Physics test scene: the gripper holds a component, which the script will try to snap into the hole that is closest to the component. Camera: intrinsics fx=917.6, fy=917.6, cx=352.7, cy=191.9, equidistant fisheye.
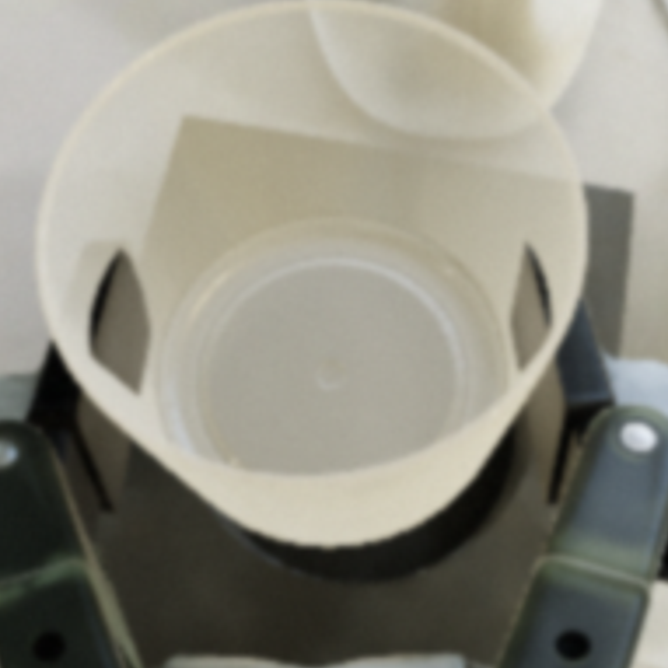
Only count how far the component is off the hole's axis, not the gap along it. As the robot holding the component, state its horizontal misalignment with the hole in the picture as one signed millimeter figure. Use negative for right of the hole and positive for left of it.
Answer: +4.3 mm

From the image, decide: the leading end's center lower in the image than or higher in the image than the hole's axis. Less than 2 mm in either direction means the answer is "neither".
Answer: higher

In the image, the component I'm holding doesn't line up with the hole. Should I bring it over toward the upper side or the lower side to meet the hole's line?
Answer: lower

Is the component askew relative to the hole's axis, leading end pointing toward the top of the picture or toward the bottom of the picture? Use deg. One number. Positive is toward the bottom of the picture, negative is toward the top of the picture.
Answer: 6

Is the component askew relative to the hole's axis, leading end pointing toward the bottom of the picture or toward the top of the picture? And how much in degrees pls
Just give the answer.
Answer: down, 6°

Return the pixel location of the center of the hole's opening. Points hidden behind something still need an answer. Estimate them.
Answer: (357, 401)

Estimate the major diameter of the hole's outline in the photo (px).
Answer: 361 px

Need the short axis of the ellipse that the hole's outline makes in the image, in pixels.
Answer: 350 px

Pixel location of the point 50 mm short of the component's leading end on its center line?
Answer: (311, 245)

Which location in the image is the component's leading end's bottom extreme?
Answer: (329, 542)

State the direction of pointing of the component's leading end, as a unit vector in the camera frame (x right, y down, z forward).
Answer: [0.03, 0.51, 0.86]

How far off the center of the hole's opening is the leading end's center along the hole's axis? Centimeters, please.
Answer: Can't tell exactly from nearly end-on: roughly 0.00 to 1.50 cm. A look from the side would help.

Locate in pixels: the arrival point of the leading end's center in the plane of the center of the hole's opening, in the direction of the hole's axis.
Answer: (333, 384)

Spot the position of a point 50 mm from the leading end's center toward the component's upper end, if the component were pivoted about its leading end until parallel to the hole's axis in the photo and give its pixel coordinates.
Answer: (313, 287)
